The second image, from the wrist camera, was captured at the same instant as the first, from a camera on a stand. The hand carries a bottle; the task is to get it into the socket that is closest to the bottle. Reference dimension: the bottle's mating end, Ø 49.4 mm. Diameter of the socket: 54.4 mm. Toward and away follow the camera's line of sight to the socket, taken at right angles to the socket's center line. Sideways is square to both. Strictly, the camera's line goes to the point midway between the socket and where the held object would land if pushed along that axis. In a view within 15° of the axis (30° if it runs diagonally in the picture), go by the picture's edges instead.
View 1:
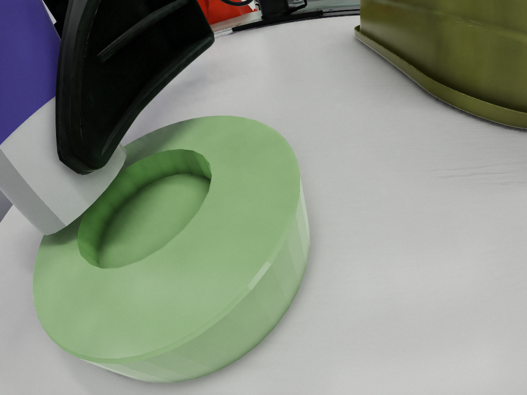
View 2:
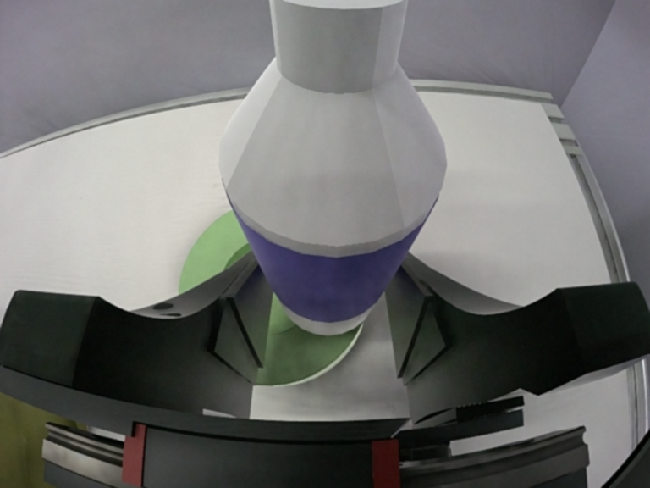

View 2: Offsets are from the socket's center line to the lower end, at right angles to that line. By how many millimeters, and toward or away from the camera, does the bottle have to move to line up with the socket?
18.1 mm away from the camera.
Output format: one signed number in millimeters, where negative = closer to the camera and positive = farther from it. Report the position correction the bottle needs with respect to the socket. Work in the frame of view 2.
18.1
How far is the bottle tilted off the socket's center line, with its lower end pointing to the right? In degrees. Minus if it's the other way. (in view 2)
-4
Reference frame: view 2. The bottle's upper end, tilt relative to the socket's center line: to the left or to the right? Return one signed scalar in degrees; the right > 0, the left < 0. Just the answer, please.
4
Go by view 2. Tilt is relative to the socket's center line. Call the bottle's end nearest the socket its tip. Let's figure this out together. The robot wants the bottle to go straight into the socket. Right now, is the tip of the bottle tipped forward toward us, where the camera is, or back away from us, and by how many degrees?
Back away from us, 2 degrees.
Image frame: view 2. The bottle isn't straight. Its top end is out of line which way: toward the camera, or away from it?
toward
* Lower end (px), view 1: (79, 187)
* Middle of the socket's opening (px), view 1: (137, 198)
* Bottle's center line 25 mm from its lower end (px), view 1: (43, 139)
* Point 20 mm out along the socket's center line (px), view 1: (106, 152)
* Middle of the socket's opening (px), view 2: (267, 283)
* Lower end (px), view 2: (327, 285)
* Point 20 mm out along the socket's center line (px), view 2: (258, 270)
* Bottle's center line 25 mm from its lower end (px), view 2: (328, 268)
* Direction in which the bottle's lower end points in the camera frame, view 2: [0.00, 0.41, 0.91]
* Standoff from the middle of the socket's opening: 6.1 mm
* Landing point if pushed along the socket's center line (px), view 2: (328, 289)
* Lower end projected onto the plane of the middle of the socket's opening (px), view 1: (87, 197)
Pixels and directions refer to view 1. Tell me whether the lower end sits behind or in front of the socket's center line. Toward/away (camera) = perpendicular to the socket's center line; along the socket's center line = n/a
Behind
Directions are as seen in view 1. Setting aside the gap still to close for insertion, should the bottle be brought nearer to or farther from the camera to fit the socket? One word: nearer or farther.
nearer
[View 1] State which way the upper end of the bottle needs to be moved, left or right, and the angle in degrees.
Right, 2 degrees
